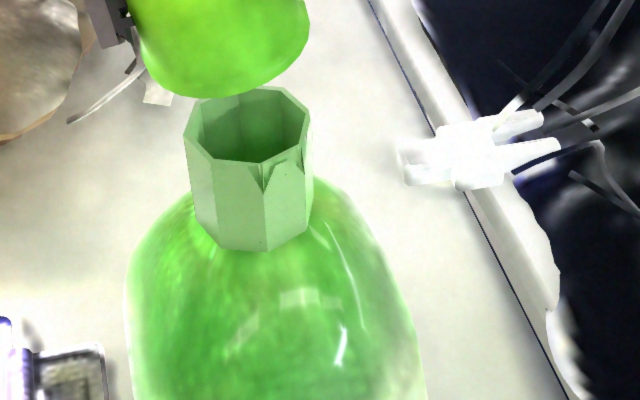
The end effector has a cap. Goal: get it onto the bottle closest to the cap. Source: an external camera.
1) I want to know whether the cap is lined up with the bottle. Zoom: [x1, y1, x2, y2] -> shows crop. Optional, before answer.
[50, 0, 370, 320]
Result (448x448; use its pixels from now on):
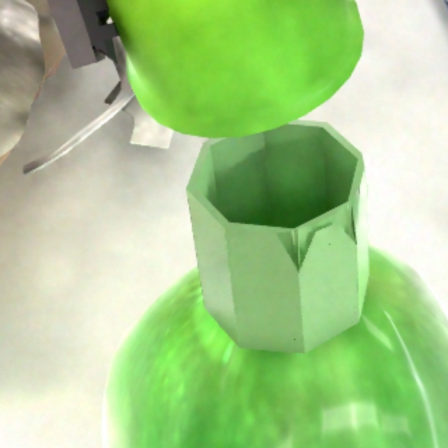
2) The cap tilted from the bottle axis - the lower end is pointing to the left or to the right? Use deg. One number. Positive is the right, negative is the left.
+8
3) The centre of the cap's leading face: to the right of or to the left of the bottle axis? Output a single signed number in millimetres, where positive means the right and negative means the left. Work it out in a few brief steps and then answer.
Lower end at (247, 55), bottle at (277, 172)
Gap along the axis ≈ 25.1 mm
Pushed straight on, it lands at (260, 176)
Its miss has a component of 17.0 px to the left
Scale that way ≈ 5.95 px/mm
Offset = 17.0 / 5.95 = 2.9 mm
So: -2.9
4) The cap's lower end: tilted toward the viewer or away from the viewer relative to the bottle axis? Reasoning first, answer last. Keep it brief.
If it were straight, the cap would be seen about 54° from end-on
It's seen about 50° from end-on
Its upper end leans 54 - 50 = 4° toward the viewer, so its lower end points away from the viewer
So: away
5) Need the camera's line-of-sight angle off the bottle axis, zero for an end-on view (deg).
49
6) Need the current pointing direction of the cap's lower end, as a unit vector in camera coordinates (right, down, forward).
[0.15, 0.62, 0.77]
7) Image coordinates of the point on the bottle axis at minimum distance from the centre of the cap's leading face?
(265, 50)
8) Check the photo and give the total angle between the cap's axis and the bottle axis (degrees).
9
